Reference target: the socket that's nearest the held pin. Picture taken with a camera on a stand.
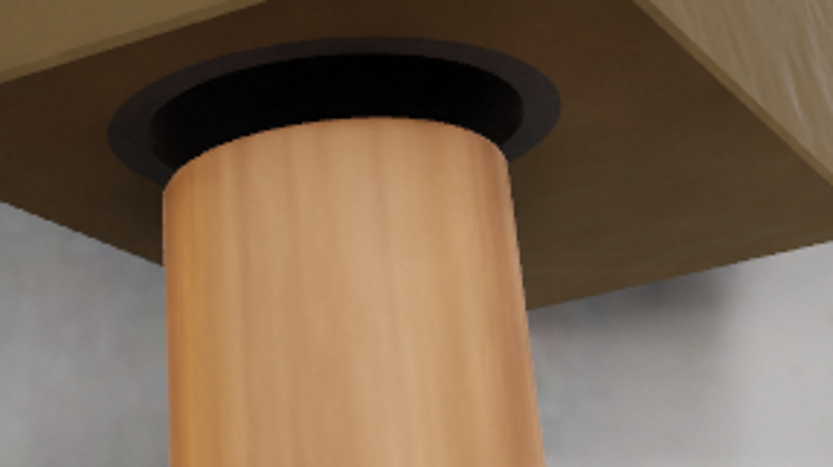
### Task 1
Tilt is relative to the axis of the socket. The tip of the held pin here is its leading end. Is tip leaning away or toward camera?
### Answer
toward
